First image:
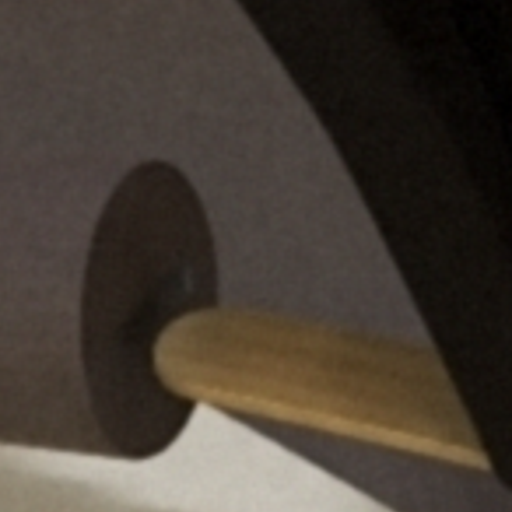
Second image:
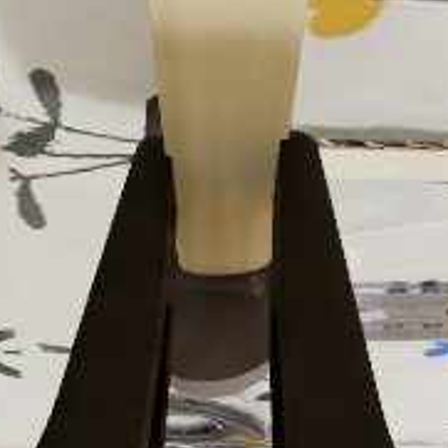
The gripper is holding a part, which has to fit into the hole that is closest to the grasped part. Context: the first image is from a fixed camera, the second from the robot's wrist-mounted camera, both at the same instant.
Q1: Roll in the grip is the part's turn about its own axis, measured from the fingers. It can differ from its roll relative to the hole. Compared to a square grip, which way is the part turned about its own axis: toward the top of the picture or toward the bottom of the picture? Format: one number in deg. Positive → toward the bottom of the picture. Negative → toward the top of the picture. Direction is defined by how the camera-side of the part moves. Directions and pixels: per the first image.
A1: +6
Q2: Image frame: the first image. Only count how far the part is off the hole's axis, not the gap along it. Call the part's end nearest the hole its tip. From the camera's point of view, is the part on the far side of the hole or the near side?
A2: The near side
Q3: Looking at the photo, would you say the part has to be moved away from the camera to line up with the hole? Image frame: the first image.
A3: Yes
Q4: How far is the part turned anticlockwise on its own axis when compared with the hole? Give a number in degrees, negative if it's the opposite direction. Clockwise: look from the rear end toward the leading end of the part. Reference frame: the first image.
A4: +7
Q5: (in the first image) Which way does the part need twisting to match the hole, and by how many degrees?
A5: Clockwise, 7°
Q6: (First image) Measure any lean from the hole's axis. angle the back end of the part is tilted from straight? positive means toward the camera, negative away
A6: -3°
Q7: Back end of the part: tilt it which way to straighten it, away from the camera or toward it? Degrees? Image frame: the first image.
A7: Toward the camera, 3°
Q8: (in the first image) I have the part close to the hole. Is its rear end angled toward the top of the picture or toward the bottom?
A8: Bottom
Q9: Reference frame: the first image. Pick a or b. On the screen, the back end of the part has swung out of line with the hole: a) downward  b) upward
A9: a
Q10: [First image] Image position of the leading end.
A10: (160, 340)
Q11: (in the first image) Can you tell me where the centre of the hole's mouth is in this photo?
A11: (154, 310)
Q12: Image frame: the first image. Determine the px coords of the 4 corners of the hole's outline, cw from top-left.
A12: (181, 266), (186, 291), (125, 356), (120, 330)
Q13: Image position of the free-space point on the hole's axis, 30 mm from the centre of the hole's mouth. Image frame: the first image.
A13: (475, 342)
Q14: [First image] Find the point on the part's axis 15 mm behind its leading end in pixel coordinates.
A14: (318, 374)
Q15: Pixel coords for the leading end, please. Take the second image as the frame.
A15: (224, 268)
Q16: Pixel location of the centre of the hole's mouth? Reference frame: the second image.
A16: (206, 281)
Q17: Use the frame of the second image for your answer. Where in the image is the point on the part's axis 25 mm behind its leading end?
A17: (225, 210)
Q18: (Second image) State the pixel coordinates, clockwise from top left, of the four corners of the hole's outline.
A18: (159, 269), (253, 274), (253, 293), (158, 288)
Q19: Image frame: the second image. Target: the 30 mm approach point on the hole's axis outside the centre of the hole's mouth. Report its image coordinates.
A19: (201, 243)
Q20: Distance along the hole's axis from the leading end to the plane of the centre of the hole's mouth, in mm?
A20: 2 mm
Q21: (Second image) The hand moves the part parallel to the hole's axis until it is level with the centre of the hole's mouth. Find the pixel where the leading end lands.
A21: (224, 270)
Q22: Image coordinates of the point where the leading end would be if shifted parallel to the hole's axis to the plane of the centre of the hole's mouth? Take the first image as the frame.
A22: (145, 339)
